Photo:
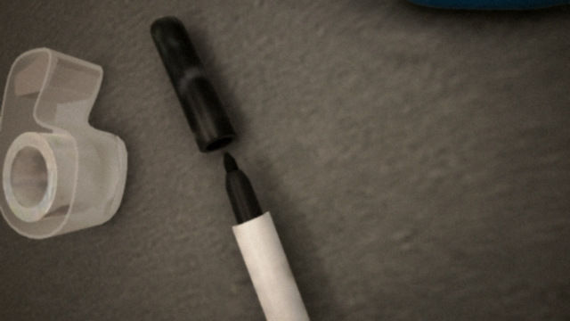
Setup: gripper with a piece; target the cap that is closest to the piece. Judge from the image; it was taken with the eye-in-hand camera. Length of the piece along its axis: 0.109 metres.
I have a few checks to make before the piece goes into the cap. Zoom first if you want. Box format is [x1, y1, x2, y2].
[150, 120, 300, 270]
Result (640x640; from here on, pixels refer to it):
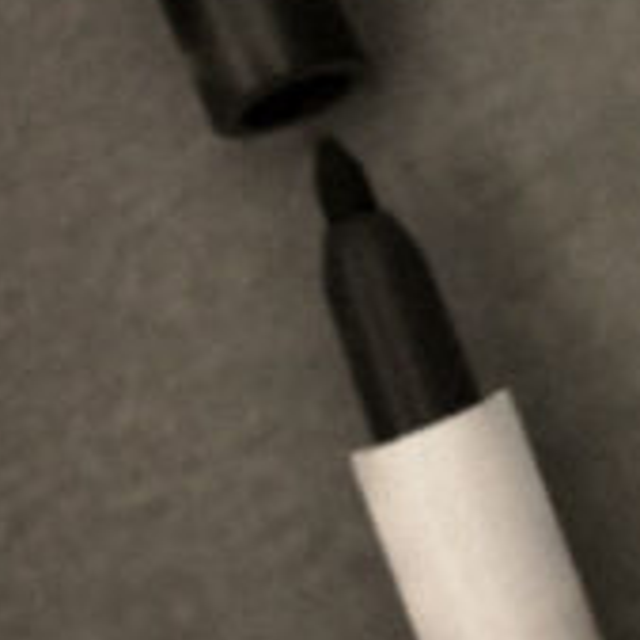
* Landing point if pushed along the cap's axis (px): (291, 68)
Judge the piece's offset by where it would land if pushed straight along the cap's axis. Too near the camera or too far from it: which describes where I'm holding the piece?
Too near the camera.
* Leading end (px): (324, 139)
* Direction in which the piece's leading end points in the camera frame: [-0.38, -0.91, 0.13]
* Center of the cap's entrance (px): (296, 100)
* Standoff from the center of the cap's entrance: 6.2 mm
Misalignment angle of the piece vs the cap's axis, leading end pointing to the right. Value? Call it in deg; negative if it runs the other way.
4
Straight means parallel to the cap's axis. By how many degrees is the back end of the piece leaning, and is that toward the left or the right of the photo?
4°, toward the left.
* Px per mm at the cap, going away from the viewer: 3.4
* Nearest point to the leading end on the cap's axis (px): (327, 166)
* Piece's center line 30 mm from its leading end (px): (468, 514)
